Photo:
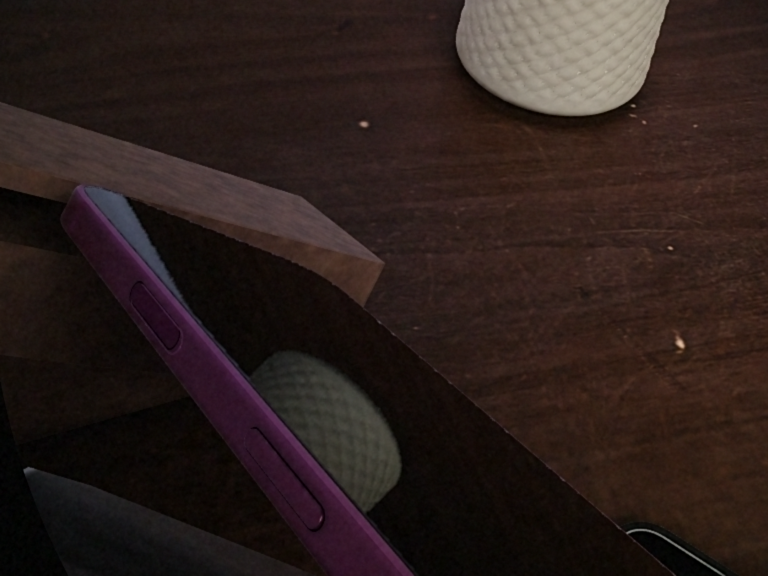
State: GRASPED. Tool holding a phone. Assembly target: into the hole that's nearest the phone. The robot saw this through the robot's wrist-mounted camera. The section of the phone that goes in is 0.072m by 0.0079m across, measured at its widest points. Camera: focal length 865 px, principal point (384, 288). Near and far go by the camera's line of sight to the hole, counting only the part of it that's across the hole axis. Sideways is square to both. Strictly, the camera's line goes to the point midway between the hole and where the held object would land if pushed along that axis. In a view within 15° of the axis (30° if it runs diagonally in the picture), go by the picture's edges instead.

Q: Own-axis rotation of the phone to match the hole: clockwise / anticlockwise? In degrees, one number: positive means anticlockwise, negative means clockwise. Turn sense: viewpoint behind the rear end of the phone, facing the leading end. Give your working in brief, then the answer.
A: Across its leading end, its midline runs from (192, 257) to (209, 226)
Matched to the hole, that would run from (194, 257) to (207, 226)
So it's rolled about 6° clockwise
Answer: 6
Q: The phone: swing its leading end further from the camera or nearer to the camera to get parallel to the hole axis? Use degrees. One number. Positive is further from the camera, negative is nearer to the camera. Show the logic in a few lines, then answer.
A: Leading end at (201, 242)
50 mm back along its center line: (315, 356)
If it were straight, that would be at (316, 360)
The difference has a component of 3.5 px nearer to the camera
At about 3.74 px/mm, that's 3.5 / 3.74 = 0.9 mm
Its rear end leans asin(0.9 / 50) = 1° that way, so its leading end points further from the camera
Answer: -1
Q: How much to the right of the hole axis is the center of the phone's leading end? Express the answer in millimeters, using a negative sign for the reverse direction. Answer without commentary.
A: 9.6
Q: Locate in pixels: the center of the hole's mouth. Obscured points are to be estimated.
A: (147, 247)
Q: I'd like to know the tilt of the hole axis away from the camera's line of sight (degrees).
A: 35°
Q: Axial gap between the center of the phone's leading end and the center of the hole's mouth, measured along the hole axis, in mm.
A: 12.8 mm
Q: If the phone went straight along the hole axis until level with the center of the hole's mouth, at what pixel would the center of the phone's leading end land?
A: (177, 218)
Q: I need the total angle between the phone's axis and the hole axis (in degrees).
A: 1°
